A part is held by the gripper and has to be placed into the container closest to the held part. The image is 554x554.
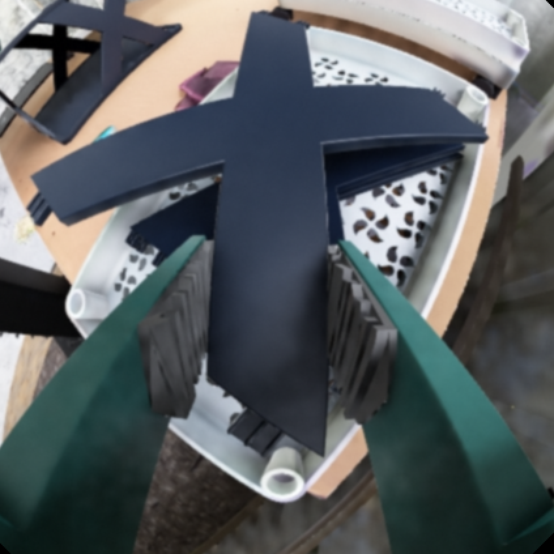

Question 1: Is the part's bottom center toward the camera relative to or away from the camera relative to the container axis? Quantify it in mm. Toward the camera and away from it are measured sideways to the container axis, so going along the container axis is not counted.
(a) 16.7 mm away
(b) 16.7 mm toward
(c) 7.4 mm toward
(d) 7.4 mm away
c

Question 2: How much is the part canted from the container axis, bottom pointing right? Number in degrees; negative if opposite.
-11

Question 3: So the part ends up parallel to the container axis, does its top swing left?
Yes

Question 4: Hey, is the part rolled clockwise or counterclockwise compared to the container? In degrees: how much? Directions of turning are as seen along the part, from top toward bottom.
5° clockwise

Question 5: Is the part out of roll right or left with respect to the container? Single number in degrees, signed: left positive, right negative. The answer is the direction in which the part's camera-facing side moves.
5

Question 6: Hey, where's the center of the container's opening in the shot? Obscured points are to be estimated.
(298, 164)

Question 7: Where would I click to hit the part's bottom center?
(273, 130)

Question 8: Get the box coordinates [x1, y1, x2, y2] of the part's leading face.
[25, 16, 484, 471]

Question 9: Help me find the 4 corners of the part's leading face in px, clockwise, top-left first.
(25, 199), (260, 16), (484, 137), (299, 471)

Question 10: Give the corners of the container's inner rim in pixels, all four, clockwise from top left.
(294, 25), (487, 95), (286, 502), (65, 306)

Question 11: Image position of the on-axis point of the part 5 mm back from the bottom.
(273, 121)

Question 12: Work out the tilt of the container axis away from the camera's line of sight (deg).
36

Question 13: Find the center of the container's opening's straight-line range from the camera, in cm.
13.6 cm

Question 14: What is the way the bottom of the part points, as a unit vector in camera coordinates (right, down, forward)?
[-0.03, 0.23, 0.97]

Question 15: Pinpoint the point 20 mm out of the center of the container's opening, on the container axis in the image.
(294, 139)

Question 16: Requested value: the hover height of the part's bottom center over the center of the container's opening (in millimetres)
35.9

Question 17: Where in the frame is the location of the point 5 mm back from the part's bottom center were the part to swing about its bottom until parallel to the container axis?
(270, 121)

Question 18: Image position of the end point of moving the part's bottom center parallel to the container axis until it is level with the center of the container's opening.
(284, 179)
